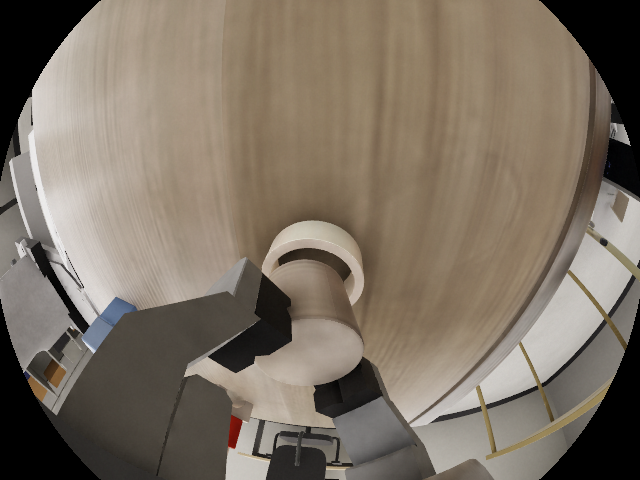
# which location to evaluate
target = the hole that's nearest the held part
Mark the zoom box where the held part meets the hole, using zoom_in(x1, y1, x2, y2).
zoom_in(210, 230, 400, 420)
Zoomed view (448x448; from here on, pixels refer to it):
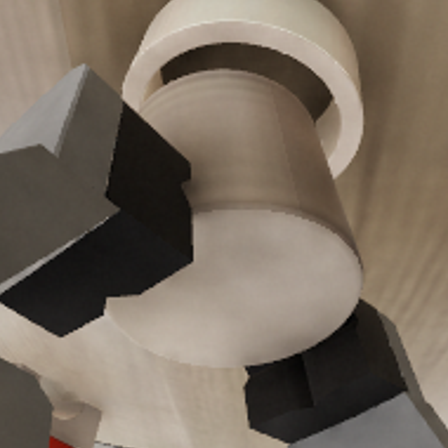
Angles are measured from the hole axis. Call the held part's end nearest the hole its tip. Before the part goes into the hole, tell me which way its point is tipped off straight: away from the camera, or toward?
Away
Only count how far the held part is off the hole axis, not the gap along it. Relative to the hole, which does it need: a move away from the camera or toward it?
away
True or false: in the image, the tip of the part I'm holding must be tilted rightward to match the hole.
True
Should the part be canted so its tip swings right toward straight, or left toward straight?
Right
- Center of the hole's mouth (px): (238, 127)
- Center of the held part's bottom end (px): (222, 152)
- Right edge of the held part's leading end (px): (314, 159)
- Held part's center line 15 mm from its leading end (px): (227, 219)
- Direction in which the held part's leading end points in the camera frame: [-0.10, -0.38, 0.92]
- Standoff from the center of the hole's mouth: 7.2 mm
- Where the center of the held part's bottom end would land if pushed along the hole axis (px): (228, 121)
